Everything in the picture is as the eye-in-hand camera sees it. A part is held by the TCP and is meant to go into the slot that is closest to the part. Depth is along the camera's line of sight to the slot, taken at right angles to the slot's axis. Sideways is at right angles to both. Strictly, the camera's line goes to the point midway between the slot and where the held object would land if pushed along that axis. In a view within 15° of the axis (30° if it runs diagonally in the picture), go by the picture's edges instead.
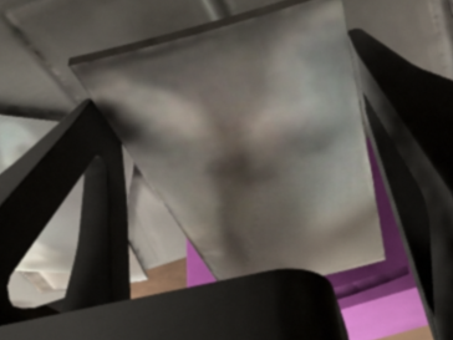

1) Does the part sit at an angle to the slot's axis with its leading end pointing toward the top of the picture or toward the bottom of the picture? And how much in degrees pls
down, 11°
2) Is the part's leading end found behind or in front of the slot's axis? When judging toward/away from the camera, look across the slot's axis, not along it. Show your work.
Leading end at [303, 274], slot at [330, 295]
Gap along the axis ≈ 14.8 mm
Pushed straight in, it lands at [318, 289]
Its miss has a component of 12.8 px away from the viewer
Scale that way ≈ 2.3 px/mm
Offset = 12.8 / 2.3 = 5.6 mm
Answer: behind
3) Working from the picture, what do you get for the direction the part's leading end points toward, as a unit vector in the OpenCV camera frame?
[0.25, 0.58, 0.78]
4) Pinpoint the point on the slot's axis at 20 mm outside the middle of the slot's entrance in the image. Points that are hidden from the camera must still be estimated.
[309, 275]
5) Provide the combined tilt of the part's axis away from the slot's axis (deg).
13°
